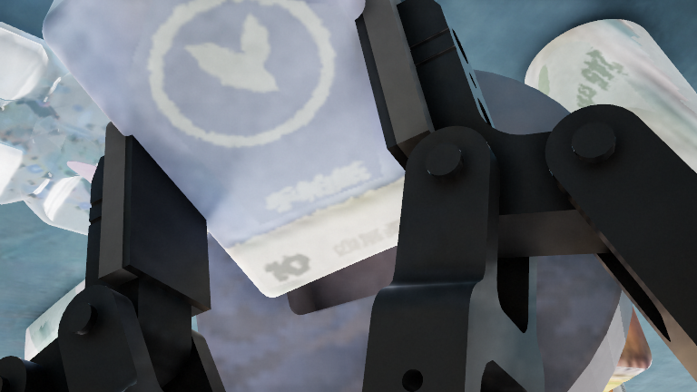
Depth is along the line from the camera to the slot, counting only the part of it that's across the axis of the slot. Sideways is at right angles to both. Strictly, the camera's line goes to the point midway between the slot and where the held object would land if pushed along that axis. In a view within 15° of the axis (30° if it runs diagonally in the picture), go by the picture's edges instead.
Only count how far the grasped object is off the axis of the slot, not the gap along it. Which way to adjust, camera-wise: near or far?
Far.
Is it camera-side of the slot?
Yes.
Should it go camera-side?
No.
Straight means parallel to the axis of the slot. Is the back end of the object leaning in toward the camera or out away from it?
away
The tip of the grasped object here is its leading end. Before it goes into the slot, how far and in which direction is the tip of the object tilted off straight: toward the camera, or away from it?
20° toward the camera
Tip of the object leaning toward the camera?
Yes
